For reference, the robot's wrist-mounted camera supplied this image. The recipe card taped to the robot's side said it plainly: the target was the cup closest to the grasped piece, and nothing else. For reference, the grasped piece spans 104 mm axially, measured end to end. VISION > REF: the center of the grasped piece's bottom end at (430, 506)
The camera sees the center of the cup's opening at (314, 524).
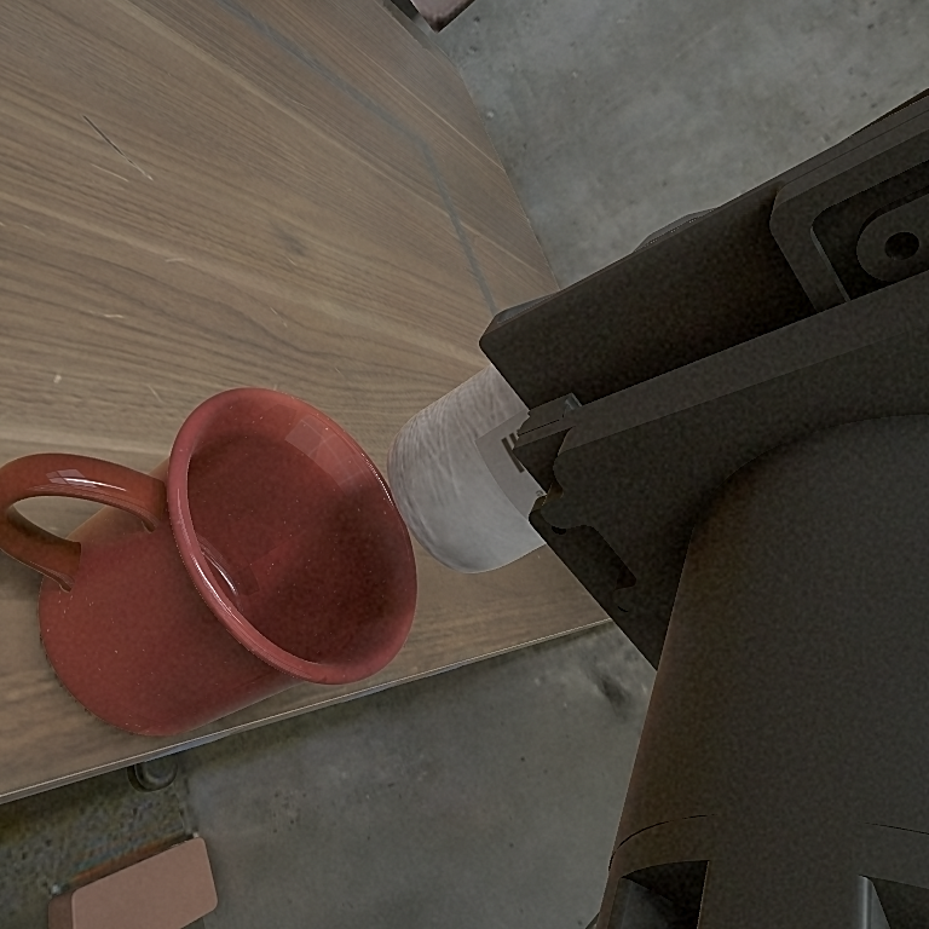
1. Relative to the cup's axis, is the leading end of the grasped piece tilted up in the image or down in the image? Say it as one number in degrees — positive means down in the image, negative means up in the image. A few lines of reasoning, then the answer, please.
Leading end at (430, 506)
20 mm back along its center line: (485, 474)
If it were straight, that would be at (484, 476)
The difference has a component of 1.6 px up in the image
At about 3.59 px/mm, that's 1.6 / 3.59 = 0.4 mm
Its back end leans asin(0.4 / 20) = 1° that way, so its leading end points down in the image
Answer: 1

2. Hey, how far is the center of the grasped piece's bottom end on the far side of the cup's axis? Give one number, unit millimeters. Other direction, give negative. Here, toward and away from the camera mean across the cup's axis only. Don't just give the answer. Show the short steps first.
Leading end at (430, 506), cup at (314, 524)
Gap along the axis ≈ 31.6 mm
Pushed straight in, it lands at (353, 549)
Its miss has a component of 20.7 px away from the camera
Scale that way ≈ 2.07 px/mm
Offset = 20.7 / 2.07 = 10.0 mm
Answer: 10.0

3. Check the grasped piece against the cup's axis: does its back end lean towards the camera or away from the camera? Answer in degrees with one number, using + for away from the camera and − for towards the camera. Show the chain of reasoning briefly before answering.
Leading end at (430, 506)
20 mm back along its center line: (485, 474)
If it were straight, that would be at (484, 476)
The difference has a component of 2.2 px away from the camera
At about 1.56 px/mm, that's 2.2 / 1.56 = 1.4 mm
Its back end leans asin(1.4 / 20) = 4° that way, so its leading end points towards the camera
Answer: 4

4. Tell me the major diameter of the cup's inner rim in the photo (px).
296 px

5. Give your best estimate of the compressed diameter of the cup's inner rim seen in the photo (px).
190 px

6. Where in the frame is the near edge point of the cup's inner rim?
(214, 576)

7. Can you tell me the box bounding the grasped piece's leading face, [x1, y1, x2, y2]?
[382, 444, 473, 572]

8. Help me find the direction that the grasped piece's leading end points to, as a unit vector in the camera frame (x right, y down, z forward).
[-0.79, 0.48, 0.39]

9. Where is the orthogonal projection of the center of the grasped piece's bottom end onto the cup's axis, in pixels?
(392, 477)

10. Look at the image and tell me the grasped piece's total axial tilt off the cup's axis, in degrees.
4 deg
